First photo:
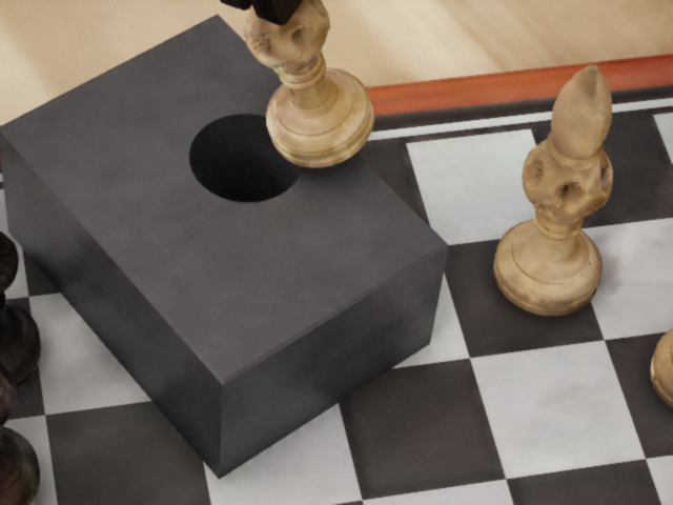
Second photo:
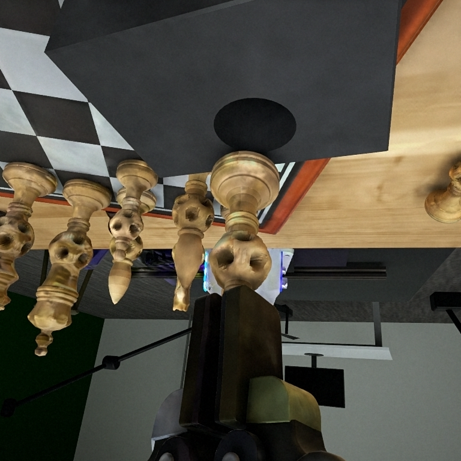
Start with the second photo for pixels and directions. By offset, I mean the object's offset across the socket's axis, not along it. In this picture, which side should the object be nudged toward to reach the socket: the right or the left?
It should be nudged toward the right.
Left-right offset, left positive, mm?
2.4 mm
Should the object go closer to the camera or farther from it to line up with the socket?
Closer
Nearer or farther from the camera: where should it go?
nearer
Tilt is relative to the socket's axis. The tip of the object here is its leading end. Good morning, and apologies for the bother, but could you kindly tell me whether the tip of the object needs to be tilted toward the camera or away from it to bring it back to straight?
Toward
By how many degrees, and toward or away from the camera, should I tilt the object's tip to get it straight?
17 degrees, toward the camera.
